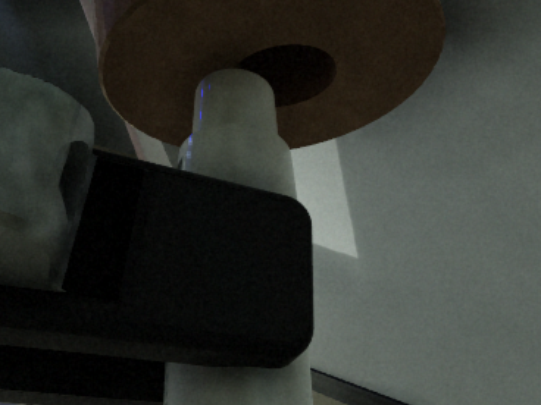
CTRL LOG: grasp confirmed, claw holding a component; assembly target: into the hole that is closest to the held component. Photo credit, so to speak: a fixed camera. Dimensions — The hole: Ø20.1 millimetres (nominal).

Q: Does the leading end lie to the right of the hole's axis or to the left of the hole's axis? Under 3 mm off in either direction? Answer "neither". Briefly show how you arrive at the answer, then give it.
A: Leading end at (235, 93), hole at (283, 78)
Gap along the axis ≈ 4.2 mm
Pushed straight in, it lands at (231, 73)
Its miss has a component of 49.8 px left
Scale that way ≈ 5.63 px/mm
Offset = 49.8 / 5.63 = 8.8 mm
So: left

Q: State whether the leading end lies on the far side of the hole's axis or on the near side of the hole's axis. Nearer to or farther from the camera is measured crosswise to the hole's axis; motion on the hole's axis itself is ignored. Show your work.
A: Leading end at (235, 93), hole at (283, 78)
Gap along the axis ≈ 4.2 mm
Pushed straight in, it lands at (231, 73)
Its miss has a component of 13.6 px to the near side
Scale that way ≈ 3.13 px/mm
Offset = 13.6 / 3.13 = 4.3 mm
So: near side

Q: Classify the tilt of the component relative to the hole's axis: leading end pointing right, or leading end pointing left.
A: right

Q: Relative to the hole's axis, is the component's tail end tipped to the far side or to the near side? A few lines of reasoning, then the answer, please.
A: If it were straight, the component would be seen about 58° from end-on
It's seen about 46° from end-on
Its tail end leans 58 - 46 = 12° to the near side, so its leading end points to the far side
So: near side
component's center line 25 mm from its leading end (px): (237, 216)
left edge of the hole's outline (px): (228, 87)
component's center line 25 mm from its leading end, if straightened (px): (260, 228)
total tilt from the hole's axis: 14°
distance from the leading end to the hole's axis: 9.8 mm
